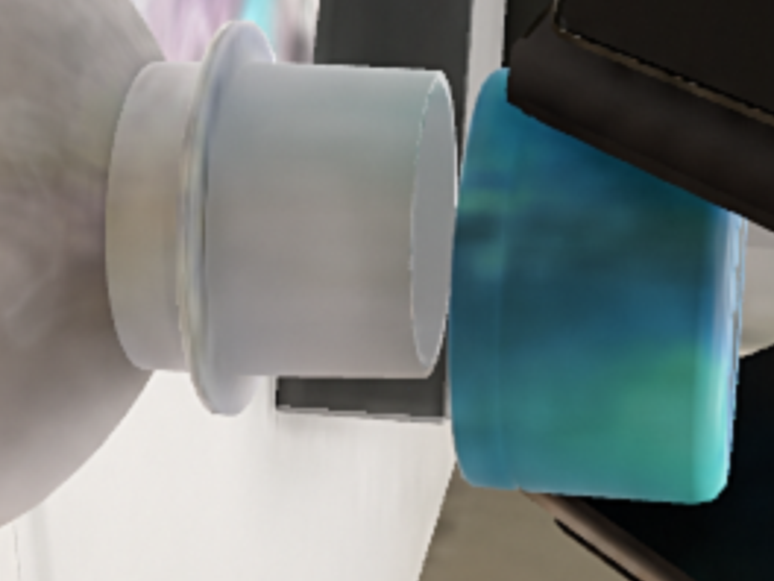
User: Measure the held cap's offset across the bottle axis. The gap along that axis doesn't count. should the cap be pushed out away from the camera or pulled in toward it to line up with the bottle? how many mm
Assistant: pushed out away from the camera, 10.9 mm
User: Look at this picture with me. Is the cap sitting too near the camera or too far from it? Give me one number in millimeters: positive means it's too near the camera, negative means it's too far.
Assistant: +10.9 mm
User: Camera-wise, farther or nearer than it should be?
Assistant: Nearer
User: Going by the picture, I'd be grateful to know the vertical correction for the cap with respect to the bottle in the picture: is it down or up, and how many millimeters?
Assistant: Up, 4.0 mm
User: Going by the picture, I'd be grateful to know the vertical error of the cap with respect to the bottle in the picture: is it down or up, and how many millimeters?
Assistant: Down, 4.0 mm
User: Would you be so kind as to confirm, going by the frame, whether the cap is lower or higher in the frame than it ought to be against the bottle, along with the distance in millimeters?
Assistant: Lower, 4.0 mm
